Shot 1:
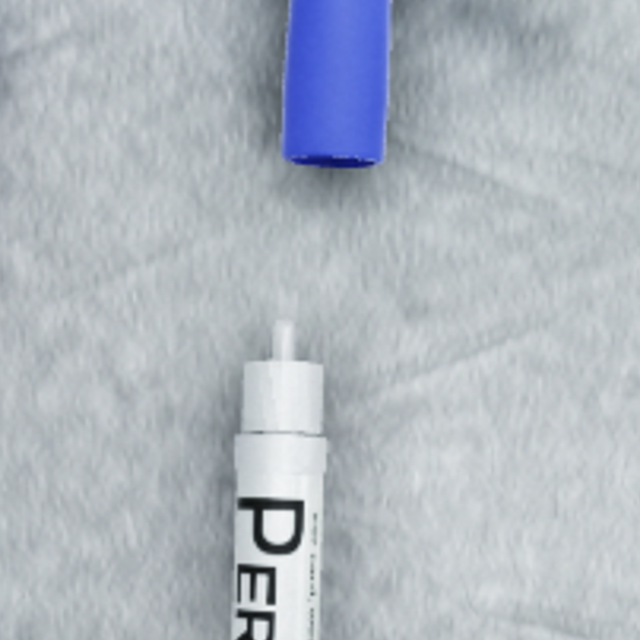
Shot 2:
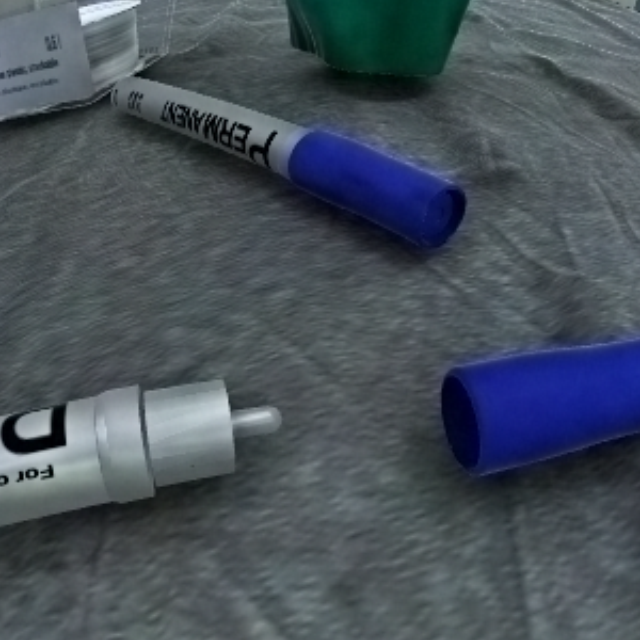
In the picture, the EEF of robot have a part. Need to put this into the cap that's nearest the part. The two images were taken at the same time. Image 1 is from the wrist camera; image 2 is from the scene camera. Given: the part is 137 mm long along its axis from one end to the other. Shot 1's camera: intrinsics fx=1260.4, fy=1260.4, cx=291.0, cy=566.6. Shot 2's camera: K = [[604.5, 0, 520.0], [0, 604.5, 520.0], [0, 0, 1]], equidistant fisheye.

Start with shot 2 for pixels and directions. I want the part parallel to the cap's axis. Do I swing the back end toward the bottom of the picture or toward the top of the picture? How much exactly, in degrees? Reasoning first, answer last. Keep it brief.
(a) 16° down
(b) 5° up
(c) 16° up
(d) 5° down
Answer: Leading end at [281, 417]
30 mm back along its center line: [72, 455]
If it were straight, that would be at [81, 475]
The difference has a component of 20.3 px toward the top of the picture
At about 7.41 px/mm, that's 20.3 / 7.41 = 2.7 mm
Its back end leans asin(2.7 / 30) = 5° that way, so its leading end points toward the bottom of the picture
So: d
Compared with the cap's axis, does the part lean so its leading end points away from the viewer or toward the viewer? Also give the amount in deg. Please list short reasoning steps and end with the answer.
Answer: If it were straight, the part would be seen about 87° from end-on
It's seen about 80° from end-on
Its back end leans 87 - 80 = 7° toward the viewer, so its leading end points away from the viewer
So: away, 7°
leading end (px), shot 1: [285, 317]
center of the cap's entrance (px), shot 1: [332, 162]
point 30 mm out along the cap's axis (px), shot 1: [322, 351]
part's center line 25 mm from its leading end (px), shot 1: [280, 472]
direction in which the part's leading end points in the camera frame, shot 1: [0.03, -1.00, -0.04]
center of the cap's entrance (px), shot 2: [459, 423]
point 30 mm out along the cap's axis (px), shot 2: [257, 474]
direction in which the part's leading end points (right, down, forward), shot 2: [0.84, -0.19, 0.51]
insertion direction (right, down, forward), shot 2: [0.88, -0.27, 0.38]
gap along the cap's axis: 24.9 mm
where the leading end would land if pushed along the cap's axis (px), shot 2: [445, 380]
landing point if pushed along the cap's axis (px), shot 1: [292, 157]
